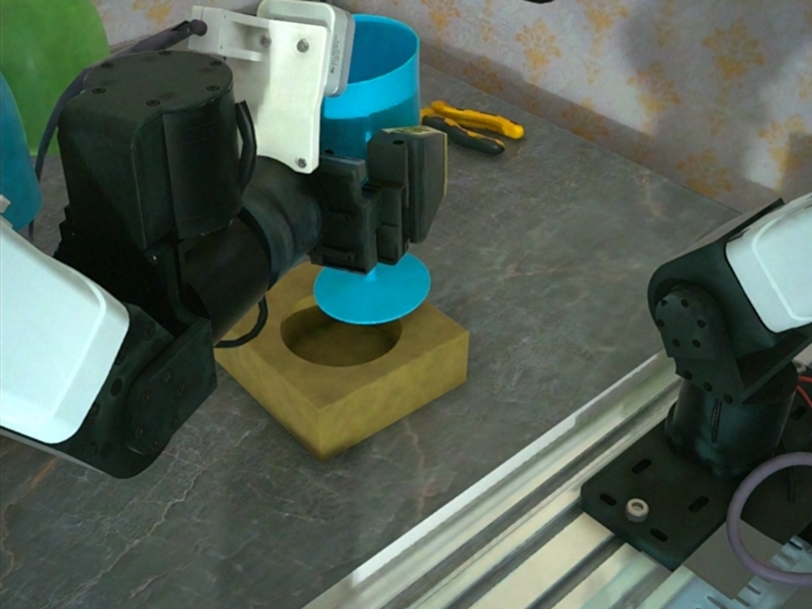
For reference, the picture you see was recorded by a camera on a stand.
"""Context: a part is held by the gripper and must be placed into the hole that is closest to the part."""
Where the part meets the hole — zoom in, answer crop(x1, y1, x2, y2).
crop(10, 0, 510, 500)
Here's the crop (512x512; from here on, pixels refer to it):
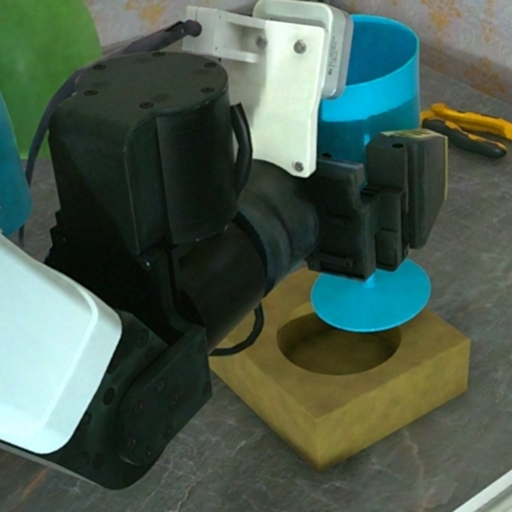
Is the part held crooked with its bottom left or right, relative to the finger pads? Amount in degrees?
Left, 1°
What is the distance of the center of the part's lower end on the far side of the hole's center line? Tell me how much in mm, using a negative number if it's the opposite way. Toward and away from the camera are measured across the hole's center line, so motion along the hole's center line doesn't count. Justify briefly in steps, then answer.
Bottom at (370, 291), hole at (339, 334)
Gap along the axis ≈ 18.2 mm
Pushed straight in, it lands at (370, 314)
Its miss has a component of 18.8 px away from the camera
Scale that way ≈ 0.98 px/mm
Offset = 18.8 / 0.98 = 19.2 mm
Final answer: 19.2
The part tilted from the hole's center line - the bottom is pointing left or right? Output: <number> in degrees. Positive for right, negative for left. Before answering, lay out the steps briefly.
Bottom at (370, 291)
50 mm back along its center line: (363, 227)
If it were straight, that would be at (370, 225)
The difference has a component of 7.3 px left
At about 1.67 px/mm, that's 7.3 / 1.67 = 4.4 mm
Its top leans asin(4.4 / 50) = 5° that way, so its bottom points right
Final answer: 5
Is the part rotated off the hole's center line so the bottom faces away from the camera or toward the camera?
Away
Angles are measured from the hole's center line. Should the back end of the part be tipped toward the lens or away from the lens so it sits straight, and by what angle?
Away from the lens, 3°
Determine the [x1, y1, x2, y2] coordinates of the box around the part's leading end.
[311, 255, 430, 332]
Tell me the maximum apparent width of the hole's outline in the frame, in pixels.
126 px
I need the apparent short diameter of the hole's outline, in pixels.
79 px
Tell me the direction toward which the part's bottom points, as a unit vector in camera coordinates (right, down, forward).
[0.07, 0.75, 0.65]
